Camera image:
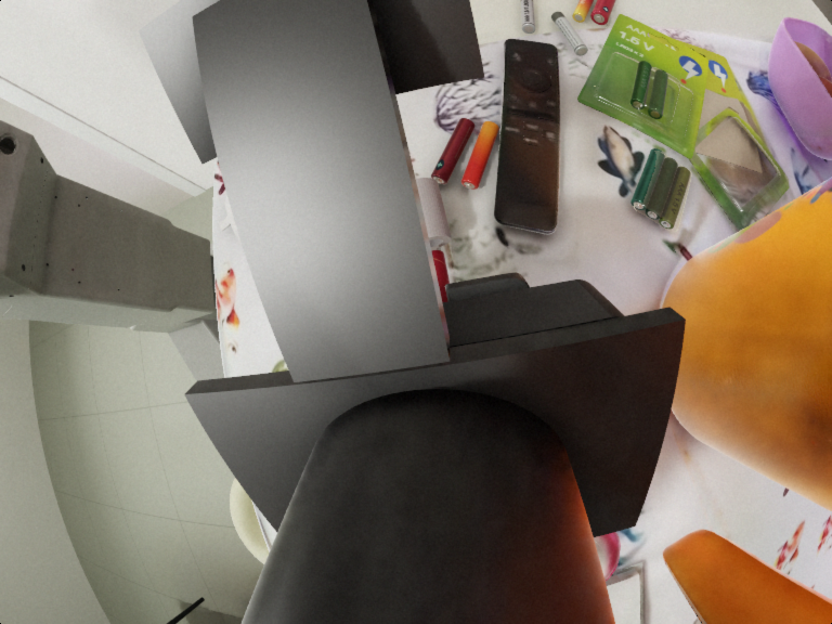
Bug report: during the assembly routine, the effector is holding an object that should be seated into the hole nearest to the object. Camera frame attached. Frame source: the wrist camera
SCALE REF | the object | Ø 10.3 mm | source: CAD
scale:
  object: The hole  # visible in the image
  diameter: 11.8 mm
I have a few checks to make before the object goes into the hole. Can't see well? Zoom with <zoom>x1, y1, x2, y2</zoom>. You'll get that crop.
<zoom>380, 220, 490, 330</zoom>
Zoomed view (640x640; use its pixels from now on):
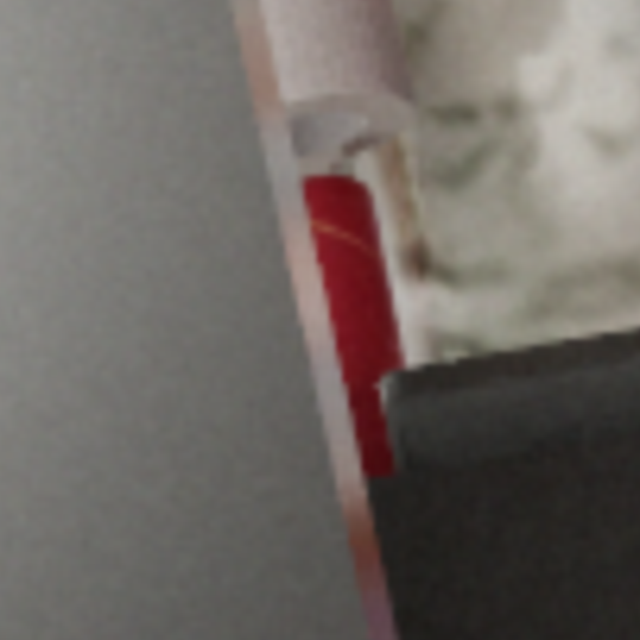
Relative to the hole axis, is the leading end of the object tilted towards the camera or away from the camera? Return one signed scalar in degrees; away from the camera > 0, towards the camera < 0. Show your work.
If it were straight, the object would be seen about 74° from end-on
It's seen about 67° from end-on
Its tail end leans 74 - 67 = 7° towards the camera, so its leading end points away from the camera
So: +7
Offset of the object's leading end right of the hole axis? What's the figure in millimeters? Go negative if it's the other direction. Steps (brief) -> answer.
Leading end at (310, 185), hole at (300, 136)
Gap along the axis ≈ 4.6 mm
Pushed straight in, it lands at (299, 135)
Its miss has a component of 0.6 px left
Scale that way ≈ 11.85 px/mm
Offset = 0.6 / 11.85 = 0.1 mm
So: -0.1
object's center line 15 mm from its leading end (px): (341, 351)
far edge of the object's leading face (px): (315, 207)
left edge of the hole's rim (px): (231, 151)
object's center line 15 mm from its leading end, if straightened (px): (348, 355)
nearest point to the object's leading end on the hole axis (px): (311, 186)
